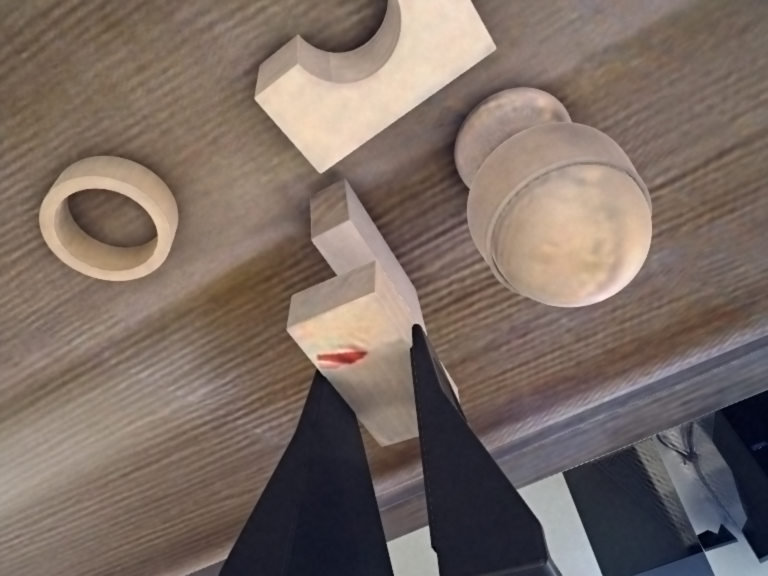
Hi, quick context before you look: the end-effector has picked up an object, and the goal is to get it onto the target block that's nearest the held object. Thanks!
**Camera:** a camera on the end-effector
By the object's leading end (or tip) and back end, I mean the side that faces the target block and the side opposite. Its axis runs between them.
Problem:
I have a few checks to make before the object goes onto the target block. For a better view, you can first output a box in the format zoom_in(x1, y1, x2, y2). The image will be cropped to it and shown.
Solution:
zoom_in(260, 180, 540, 460)
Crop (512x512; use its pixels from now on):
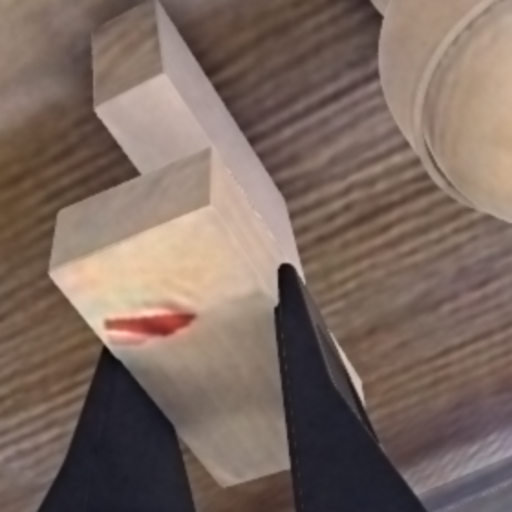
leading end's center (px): (217, 299)
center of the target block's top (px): (208, 205)
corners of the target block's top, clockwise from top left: (91, 110), (167, 72), (309, 287), (242, 316)
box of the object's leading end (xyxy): [50, 143, 362, 424]
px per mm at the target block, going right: 5.2
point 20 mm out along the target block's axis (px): (218, 274)
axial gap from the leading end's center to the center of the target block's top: 28.0 mm
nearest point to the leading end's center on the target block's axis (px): (222, 306)
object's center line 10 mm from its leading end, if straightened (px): (223, 341)
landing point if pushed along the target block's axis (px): (203, 199)

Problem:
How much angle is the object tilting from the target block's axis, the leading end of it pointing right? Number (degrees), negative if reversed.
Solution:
+6

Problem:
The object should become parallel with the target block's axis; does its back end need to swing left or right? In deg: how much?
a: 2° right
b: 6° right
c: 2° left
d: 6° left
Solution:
b

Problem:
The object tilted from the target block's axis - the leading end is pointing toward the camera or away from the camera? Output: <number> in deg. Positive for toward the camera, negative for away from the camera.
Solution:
+1

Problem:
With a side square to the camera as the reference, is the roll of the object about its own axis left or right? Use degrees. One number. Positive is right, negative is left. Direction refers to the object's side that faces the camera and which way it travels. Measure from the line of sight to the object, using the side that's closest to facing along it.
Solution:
-27

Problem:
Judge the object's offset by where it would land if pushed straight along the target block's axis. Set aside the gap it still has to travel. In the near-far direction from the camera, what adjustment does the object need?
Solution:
Move it farther from the camera.

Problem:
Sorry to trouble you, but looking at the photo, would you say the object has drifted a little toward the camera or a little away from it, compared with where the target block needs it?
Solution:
toward

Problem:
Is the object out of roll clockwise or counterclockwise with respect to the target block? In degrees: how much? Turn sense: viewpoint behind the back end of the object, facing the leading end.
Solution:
clockwise, 1°
